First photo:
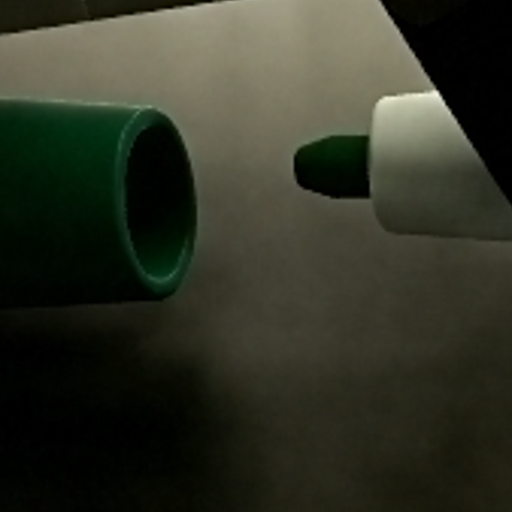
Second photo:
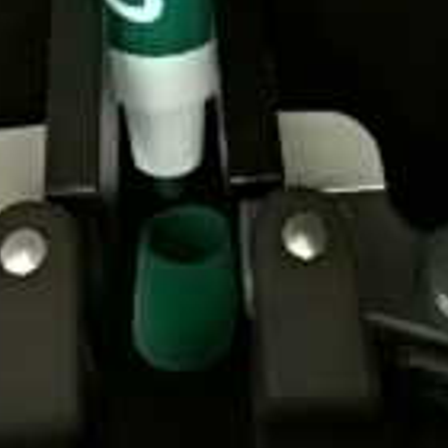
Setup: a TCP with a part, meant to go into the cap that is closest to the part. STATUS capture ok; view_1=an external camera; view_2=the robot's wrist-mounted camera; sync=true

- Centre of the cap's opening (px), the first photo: [160, 202]
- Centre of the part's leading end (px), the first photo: [297, 167]
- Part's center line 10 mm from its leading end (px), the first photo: [418, 165]
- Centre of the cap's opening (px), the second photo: [187, 234]
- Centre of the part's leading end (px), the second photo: [170, 192]
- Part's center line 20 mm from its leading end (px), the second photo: [164, 88]
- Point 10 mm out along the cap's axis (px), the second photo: [186, 187]
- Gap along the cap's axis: 11 mm
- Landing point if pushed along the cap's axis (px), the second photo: [172, 244]
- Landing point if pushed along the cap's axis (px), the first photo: [167, 168]

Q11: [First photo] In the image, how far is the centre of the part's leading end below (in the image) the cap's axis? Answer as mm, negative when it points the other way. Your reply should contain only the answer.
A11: -3

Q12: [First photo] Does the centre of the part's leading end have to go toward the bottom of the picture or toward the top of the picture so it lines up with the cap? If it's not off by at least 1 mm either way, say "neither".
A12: Down

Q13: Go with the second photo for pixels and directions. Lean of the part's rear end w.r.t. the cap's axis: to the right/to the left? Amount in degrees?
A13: 1° left

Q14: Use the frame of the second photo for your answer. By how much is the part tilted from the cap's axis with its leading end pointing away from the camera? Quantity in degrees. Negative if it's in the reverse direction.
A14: 0
